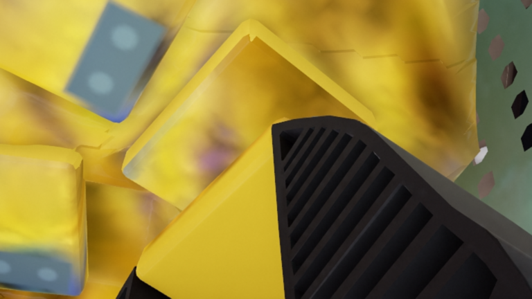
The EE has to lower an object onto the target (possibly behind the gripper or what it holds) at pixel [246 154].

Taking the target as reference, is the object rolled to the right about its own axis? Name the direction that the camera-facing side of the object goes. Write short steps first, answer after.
Across its leading end, its midline runs from [204, 185] to [350, 285]
Matched to the target, that would run from [206, 183] to [348, 287]
So it's rolled about 2° to the left
=> No
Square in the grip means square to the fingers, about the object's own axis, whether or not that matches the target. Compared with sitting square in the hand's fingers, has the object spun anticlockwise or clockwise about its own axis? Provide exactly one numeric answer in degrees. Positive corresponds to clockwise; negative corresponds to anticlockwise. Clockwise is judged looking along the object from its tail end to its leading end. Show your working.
Across its leading end, its midline runs from [204, 185] to [350, 285]
Square in the fingers, that would run from [203, 186] to [351, 285]
So it's rolled about 1° clockwise
=> 1
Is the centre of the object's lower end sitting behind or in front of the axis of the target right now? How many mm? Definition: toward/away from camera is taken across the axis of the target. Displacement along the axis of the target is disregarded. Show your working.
Leading end at [280, 237], target at [246, 154]
Gap along the axis ≈ 17.2 mm
Pushed straight on, it lands at [279, 174]
Its miss has a component of 19.7 px away from the viewer
Scale that way ≈ 4.19 px/mm
Offset = 19.7 / 4.19 = 4.7 mm
=> Behind, 4.7 mm
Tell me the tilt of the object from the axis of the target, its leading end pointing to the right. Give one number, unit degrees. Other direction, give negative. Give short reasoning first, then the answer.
Leading end at [280, 237]
10 mm back along its center line: [273, 283]
If it were straight, that would be at [282, 283]
The difference has a component of 8.6 px to the left
At about 6.47 px/mm, that's 8.6 / 6.47 = 1.3 mm
Its tail end leans asin(1.3 / 10) = 7° that way, so its leading end points to the right
=> 7
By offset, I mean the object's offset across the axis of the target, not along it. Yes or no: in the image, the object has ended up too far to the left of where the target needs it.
No
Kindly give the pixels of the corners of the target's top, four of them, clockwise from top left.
[248, 27], [383, 133], [244, 251], [115, 174]
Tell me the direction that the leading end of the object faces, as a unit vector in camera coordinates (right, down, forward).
[0.13, -0.58, 0.81]
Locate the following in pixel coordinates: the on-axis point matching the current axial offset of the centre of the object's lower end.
[243, 216]
